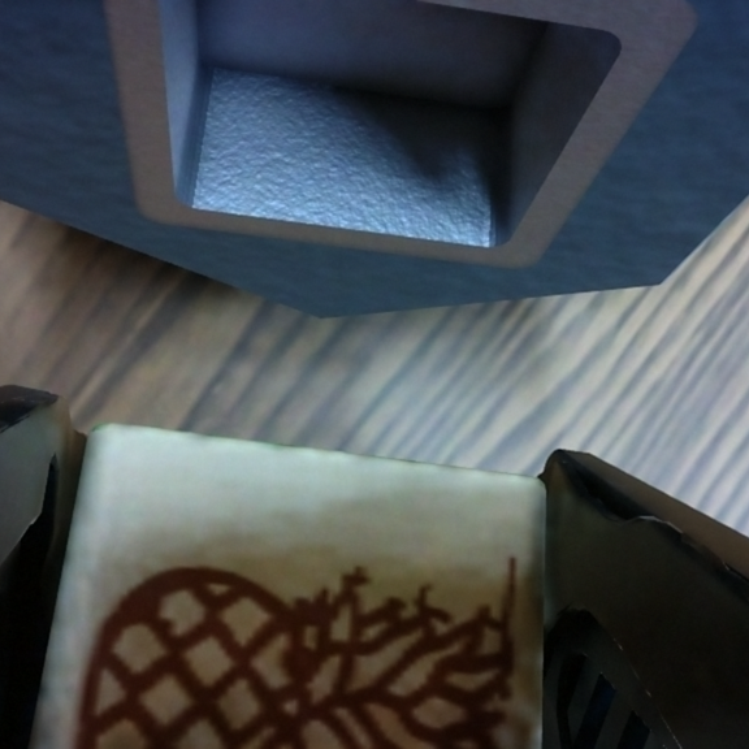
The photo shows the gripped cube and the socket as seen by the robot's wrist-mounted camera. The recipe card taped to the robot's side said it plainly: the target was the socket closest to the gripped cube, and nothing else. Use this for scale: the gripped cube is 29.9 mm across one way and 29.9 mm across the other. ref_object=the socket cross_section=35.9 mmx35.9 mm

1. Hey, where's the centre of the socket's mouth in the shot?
(365, 134)

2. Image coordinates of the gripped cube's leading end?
(302, 498)

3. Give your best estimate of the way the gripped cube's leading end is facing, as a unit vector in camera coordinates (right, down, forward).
[0.08, -0.93, 0.35]

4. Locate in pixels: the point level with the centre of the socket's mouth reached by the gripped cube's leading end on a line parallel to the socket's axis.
(339, 120)

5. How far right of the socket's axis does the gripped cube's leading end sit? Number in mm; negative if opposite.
-2.5

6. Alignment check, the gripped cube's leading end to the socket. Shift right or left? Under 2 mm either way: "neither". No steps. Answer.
Right

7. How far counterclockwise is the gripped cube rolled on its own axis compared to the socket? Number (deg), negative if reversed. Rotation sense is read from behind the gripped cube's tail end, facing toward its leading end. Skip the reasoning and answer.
-1.7

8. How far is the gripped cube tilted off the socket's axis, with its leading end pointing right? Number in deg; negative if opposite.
0.6

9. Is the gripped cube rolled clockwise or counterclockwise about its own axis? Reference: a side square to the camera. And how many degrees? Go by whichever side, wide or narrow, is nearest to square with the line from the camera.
Clockwise, 4.8 deg

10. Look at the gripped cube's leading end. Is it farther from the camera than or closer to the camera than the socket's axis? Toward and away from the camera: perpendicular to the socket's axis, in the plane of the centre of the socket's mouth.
Closer

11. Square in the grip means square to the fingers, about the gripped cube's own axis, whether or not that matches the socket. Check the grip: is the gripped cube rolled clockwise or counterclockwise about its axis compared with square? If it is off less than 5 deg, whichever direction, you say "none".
none
